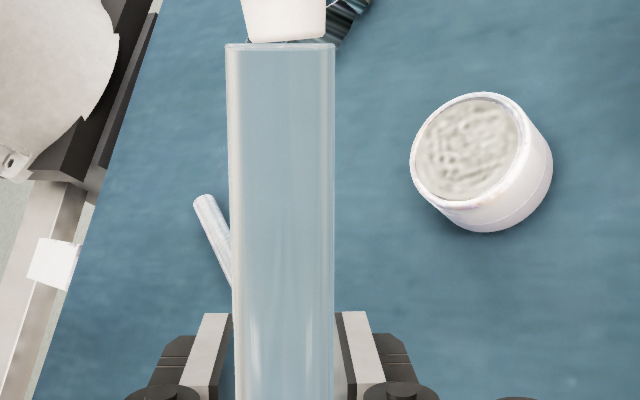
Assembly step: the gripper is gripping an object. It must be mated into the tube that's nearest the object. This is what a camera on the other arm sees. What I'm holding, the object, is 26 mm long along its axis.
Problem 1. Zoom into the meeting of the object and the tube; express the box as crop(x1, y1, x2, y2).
crop(190, 0, 370, 180)
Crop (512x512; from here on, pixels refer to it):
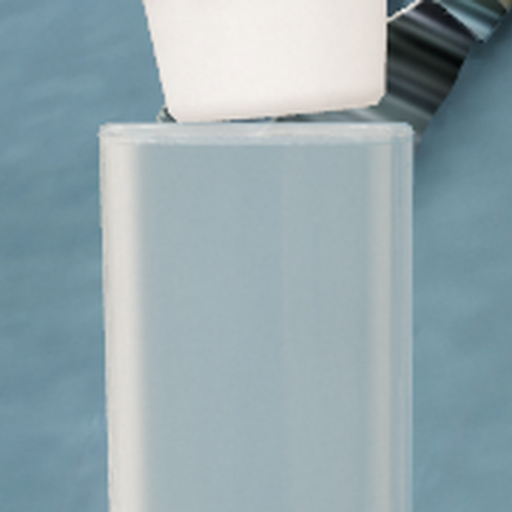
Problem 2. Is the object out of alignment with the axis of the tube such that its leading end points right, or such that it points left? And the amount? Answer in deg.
Right, 5°
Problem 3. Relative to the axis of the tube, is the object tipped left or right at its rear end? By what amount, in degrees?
Left, 5°
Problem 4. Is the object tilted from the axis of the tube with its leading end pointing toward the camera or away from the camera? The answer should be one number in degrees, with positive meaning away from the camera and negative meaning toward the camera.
-1
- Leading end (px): (277, 113)
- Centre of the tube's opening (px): (256, 124)
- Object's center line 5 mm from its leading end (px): (270, 40)
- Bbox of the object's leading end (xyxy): [169, 103, 386, 123]
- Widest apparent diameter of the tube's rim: 277 px
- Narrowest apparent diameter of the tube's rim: 5 px
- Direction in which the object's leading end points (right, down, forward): [0.09, 0.98, 0.19]
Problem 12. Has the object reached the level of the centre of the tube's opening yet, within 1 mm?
Yes
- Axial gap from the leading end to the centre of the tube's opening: 0.7 mm
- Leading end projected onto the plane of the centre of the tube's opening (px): (277, 123)
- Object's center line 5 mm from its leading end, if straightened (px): (276, 40)
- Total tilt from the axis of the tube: 5°
